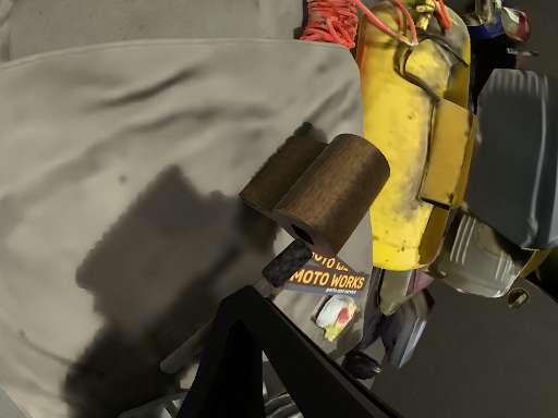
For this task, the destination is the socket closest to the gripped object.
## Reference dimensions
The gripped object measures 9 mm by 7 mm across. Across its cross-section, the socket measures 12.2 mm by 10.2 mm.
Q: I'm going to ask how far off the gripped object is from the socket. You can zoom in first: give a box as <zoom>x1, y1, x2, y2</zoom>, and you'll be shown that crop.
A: <zoom>220, 200, 350, 330</zoom>
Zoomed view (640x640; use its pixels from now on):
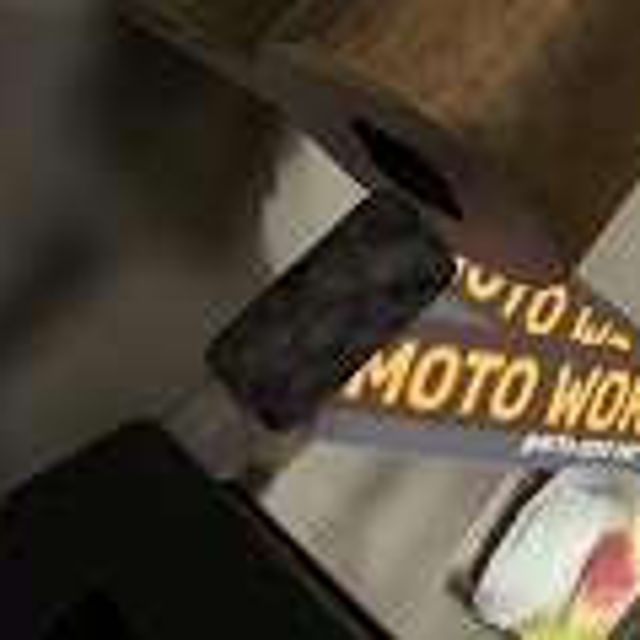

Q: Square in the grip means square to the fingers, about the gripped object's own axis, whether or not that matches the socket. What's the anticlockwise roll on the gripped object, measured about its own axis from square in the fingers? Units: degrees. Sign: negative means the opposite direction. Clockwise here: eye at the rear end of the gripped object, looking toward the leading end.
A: -7

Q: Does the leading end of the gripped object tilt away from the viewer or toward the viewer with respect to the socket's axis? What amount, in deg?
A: 8° toward

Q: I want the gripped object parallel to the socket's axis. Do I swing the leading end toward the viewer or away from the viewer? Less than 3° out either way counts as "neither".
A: Away

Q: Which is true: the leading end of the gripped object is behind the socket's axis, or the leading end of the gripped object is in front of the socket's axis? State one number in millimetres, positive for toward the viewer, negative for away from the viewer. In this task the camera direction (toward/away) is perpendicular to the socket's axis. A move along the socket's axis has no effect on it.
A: +9.6

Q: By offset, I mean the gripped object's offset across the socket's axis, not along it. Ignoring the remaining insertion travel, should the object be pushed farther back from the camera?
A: Yes.

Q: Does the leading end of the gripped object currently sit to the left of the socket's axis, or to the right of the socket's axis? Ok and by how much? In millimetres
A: 3.9 mm right

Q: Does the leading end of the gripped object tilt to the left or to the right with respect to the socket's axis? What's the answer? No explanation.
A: Right

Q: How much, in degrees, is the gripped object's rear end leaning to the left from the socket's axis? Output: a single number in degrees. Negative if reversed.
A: +8

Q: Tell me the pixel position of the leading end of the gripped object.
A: x=427, y=223

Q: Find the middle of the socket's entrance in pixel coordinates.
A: x=407, y=170

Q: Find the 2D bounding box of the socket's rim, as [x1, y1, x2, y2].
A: [350, 117, 463, 222]

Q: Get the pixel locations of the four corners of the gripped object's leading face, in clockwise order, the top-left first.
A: x=380, y=172, x=432, y=219, x=472, y=273, x=422, y=227

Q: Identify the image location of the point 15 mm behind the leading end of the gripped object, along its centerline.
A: x=284, y=357

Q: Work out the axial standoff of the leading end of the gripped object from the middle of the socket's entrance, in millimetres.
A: 4.9

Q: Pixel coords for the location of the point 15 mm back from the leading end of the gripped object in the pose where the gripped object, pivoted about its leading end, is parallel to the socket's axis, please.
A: x=306, y=376

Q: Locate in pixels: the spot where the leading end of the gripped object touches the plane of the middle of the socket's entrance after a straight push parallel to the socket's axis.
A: x=464, y=175
